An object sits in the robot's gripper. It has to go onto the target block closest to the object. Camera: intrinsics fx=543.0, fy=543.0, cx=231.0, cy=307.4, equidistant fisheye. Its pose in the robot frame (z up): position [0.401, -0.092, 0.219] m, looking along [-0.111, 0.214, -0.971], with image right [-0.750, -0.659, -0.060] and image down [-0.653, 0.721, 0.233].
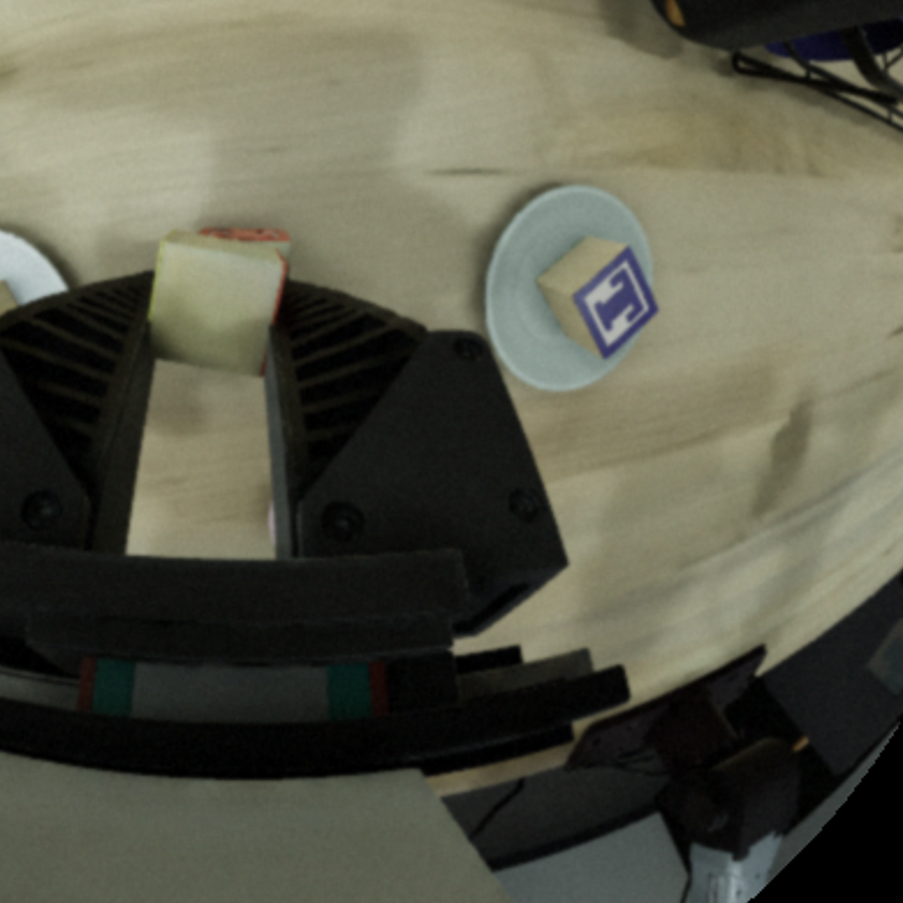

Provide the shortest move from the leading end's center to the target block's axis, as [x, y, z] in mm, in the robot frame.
[-5.7, -3.4, 0.0]
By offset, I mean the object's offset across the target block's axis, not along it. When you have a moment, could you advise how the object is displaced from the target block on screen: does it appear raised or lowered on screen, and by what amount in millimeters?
Raised, 1 mm
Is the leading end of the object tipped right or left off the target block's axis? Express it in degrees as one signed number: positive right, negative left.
-3
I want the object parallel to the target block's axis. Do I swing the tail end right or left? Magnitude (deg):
left, 3°
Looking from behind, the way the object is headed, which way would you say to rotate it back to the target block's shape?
Counterclockwise.
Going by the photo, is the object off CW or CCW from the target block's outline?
It's off 10° CW.
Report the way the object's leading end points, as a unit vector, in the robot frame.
[0.04, 0.04, -1.00]
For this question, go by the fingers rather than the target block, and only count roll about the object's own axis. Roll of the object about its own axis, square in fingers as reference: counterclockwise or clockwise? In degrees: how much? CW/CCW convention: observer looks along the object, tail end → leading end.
clockwise, 9°
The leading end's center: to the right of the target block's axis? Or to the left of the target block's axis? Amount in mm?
left, 7 mm
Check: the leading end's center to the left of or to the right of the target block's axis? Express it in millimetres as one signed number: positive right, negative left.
-7
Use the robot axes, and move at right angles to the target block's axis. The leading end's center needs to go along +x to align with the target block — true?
no
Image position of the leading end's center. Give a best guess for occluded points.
(216, 287)
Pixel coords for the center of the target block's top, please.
(240, 287)
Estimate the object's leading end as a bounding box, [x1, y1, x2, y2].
[158, 229, 277, 343]
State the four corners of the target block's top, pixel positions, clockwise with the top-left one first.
(193, 235), (291, 238), (286, 337), (192, 333)
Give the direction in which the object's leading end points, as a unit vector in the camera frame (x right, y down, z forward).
[0.00, -0.23, 0.97]
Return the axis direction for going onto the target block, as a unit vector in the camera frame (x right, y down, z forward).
[0.06, -0.23, 0.97]
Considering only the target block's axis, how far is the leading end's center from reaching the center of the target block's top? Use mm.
Unclear when looking along the axis: about 0 to 12 mm. A side view would help.
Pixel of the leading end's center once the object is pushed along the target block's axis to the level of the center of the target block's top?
(218, 282)
